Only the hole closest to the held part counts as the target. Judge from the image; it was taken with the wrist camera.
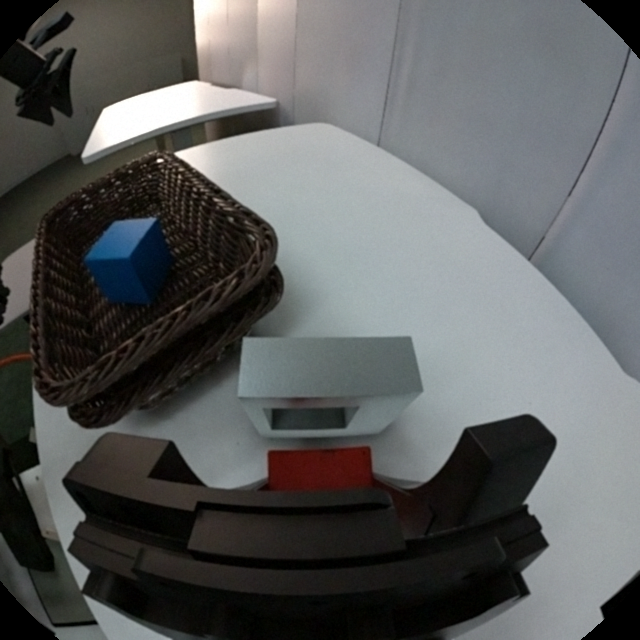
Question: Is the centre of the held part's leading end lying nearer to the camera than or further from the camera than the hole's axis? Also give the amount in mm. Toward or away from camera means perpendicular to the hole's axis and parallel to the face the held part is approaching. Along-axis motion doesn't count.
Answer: Hard to tell from this view: somewhere between 9 mm nearer and 2 mm further. A closer look or another angle would help.
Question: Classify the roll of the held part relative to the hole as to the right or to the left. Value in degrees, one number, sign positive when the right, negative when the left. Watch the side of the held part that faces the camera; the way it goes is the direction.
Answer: -3.8
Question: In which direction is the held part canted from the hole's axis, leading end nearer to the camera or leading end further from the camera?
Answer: nearer
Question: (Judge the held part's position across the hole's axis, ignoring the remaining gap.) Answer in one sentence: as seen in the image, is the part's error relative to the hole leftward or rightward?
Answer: Its error is rightward.
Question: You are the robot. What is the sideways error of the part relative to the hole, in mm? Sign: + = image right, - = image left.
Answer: +4 mm
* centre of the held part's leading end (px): (319, 450)
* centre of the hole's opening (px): (310, 420)
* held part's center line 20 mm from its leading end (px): (320, 484)
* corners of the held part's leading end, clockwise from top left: (266, 449), (371, 445), (357, 448), (280, 451)
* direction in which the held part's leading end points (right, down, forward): [-0.04, -0.89, 0.46]
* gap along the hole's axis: 19 mm
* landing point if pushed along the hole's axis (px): (317, 418)
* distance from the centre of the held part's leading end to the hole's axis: 7 mm
